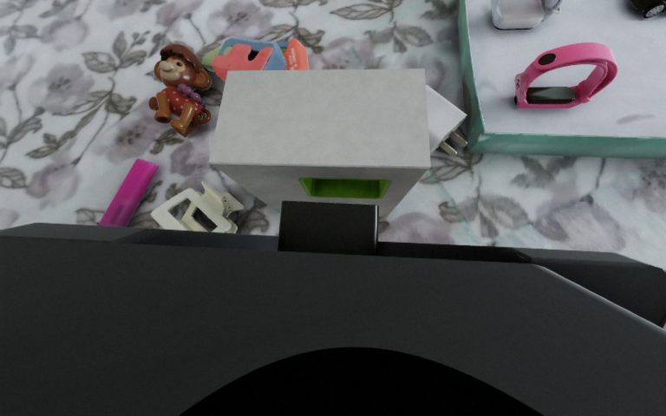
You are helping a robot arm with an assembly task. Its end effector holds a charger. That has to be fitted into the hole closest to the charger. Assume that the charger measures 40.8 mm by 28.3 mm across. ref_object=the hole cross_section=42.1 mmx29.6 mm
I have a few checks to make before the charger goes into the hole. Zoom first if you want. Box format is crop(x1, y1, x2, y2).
crop(200, 110, 450, 360)
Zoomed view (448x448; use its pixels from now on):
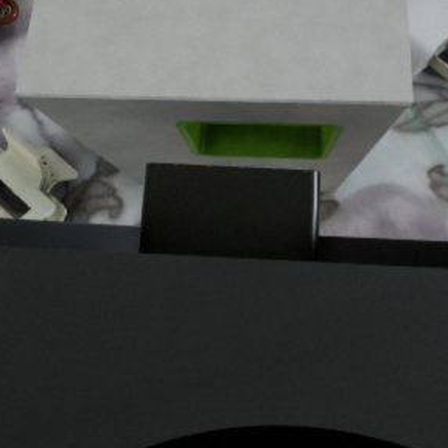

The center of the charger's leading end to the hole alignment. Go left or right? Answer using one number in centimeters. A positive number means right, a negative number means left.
0.67

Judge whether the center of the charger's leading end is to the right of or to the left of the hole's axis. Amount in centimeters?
0.67 cm left

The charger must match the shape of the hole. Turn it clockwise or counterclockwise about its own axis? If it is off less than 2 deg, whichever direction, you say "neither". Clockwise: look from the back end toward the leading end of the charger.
Counterclockwise

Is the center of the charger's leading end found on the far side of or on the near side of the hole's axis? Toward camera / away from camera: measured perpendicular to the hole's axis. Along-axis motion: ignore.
Near side

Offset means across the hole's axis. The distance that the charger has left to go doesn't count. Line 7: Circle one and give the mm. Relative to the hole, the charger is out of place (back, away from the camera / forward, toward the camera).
Forward, toward the camera, 17.0 mm

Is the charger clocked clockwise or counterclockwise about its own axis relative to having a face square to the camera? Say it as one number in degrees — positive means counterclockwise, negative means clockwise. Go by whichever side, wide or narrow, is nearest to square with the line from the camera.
1

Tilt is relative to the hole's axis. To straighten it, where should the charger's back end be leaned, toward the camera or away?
It should be leaned toward the camera.

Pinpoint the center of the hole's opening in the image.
(258, 142)

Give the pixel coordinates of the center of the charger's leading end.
(233, 174)

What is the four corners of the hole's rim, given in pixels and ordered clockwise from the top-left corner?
(182, 122), (335, 126), (320, 158), (199, 154)

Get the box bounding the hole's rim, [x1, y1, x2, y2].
[182, 122, 335, 158]

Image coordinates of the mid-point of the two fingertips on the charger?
(229, 255)

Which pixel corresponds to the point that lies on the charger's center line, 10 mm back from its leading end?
(231, 212)

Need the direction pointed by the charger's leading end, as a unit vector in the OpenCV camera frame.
[0.05, -0.99, 0.14]

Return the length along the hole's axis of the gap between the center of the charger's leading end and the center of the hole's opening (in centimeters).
1.49

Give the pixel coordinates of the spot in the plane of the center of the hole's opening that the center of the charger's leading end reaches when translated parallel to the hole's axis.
(236, 120)

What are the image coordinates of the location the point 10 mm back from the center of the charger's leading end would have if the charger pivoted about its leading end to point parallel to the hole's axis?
(231, 212)
